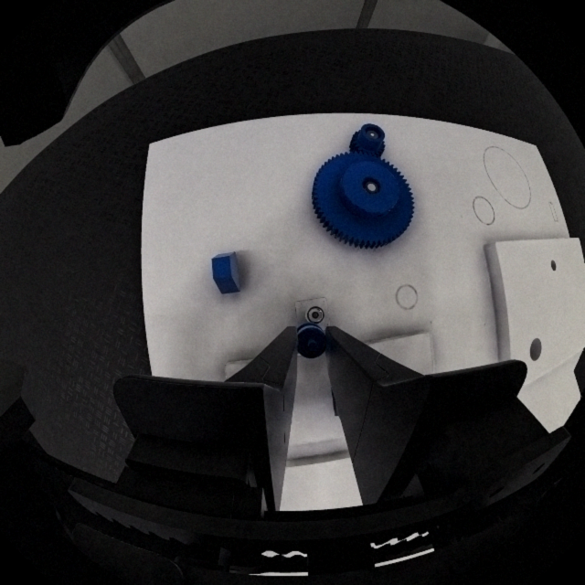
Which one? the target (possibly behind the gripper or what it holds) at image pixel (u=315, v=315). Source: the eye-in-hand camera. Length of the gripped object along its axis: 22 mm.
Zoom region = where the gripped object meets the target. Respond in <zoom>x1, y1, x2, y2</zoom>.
<zoom>250, 280, 350, 380</zoom>
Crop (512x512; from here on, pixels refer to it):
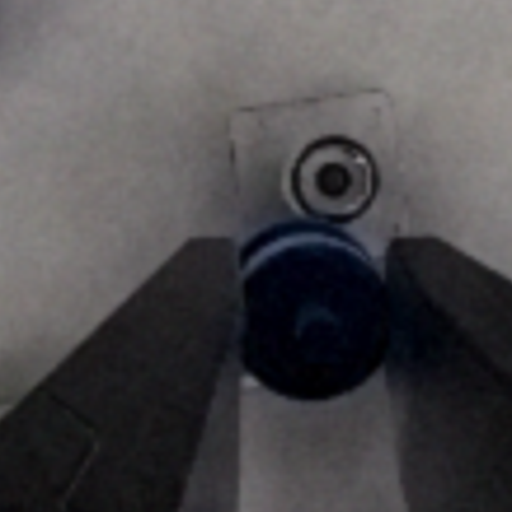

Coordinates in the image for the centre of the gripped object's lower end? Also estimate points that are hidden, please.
[299, 291]

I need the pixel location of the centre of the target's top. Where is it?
[335, 179]

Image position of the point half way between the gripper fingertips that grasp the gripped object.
[298, 296]

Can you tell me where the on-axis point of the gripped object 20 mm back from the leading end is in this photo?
[319, 336]

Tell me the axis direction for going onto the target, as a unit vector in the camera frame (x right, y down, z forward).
[-0.01, 0.10, 0.99]

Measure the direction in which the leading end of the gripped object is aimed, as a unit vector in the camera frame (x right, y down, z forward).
[-0.02, -0.01, 1.00]

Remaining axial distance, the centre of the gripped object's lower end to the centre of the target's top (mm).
Hard to tell when looking along the axis: roughly 0 to 5 mm. A look from the side would help.

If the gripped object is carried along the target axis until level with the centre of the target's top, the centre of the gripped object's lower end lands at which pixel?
[297, 290]

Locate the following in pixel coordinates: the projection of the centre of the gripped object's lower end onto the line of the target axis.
[337, 179]

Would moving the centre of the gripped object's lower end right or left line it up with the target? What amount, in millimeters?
right, 3.6 mm

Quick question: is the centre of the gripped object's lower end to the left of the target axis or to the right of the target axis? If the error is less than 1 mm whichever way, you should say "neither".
left

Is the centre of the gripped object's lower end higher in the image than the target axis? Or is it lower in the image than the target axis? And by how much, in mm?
lower, 10.6 mm

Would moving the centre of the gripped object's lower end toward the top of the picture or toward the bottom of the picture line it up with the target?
up

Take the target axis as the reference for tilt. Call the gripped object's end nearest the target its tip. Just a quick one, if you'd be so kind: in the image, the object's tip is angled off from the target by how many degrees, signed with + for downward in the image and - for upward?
-6.3°

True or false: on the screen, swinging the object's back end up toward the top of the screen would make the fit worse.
False

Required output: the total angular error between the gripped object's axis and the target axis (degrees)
6.3 deg
